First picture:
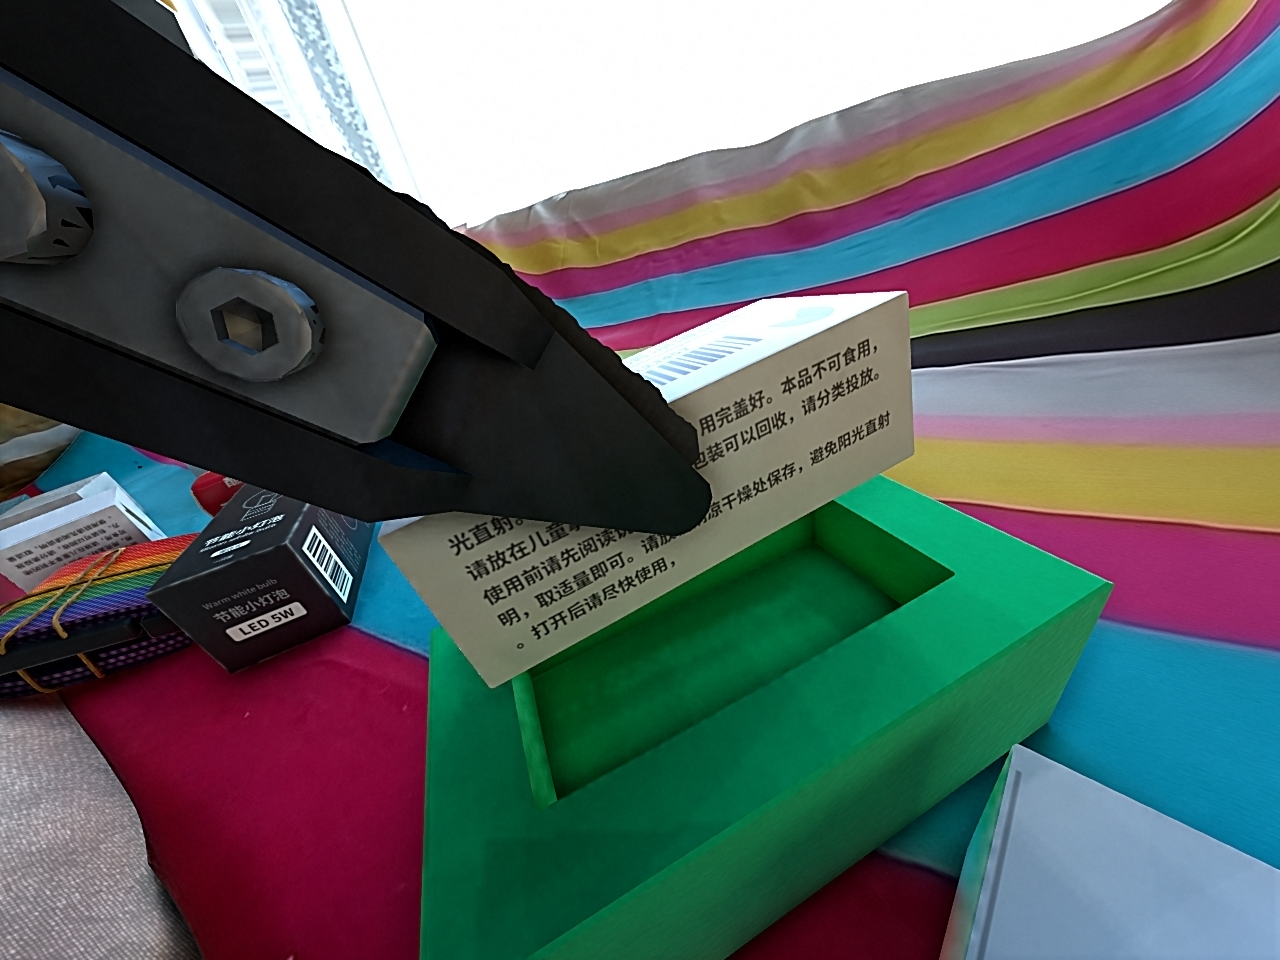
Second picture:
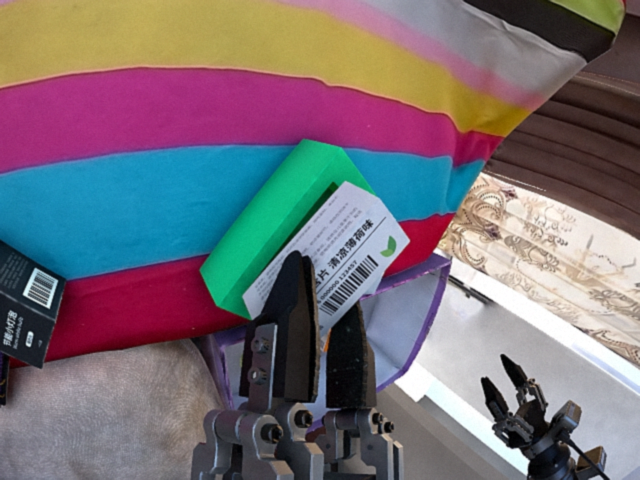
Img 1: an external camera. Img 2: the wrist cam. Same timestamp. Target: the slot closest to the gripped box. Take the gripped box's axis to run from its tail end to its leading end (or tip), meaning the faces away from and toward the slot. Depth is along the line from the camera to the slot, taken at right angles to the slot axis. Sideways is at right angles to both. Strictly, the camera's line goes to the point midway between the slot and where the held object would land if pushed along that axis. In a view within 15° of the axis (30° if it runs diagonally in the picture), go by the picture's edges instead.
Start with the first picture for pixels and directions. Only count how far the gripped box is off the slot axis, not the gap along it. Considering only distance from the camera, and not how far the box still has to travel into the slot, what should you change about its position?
Move it closer to the camera

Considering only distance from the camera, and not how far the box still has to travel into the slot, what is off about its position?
It is too far from the camera

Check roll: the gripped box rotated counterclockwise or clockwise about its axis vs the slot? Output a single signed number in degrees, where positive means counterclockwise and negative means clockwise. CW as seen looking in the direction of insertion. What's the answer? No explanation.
-1

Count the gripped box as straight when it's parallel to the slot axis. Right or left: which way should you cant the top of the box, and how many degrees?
Right, 7 degrees

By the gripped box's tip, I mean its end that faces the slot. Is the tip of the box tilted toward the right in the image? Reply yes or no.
yes

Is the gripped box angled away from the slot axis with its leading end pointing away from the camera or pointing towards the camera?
Towards

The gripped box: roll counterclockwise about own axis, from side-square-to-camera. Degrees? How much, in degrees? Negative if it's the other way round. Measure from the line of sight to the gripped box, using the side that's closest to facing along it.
15

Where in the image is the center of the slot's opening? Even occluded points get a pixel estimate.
(714, 603)

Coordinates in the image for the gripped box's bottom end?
(678, 516)

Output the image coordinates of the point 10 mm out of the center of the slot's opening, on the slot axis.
(707, 562)

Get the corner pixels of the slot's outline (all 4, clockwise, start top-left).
(502, 628), (812, 487), (958, 573), (534, 815)

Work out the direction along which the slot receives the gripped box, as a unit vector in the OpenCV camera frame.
[0.21, 0.84, 0.50]

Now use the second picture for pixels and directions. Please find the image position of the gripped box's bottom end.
(313, 256)

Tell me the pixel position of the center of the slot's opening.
(308, 250)

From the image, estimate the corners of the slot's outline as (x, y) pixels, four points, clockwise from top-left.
(333, 180), (362, 214), (287, 311), (245, 292)

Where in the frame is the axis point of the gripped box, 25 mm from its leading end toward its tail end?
(338, 283)

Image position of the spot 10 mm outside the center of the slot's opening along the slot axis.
(318, 259)

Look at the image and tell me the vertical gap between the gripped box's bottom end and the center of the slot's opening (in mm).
15 mm

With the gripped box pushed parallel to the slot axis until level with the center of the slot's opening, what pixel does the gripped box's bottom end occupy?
(298, 244)

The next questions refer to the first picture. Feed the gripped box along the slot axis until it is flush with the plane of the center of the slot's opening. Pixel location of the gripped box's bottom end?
(690, 575)
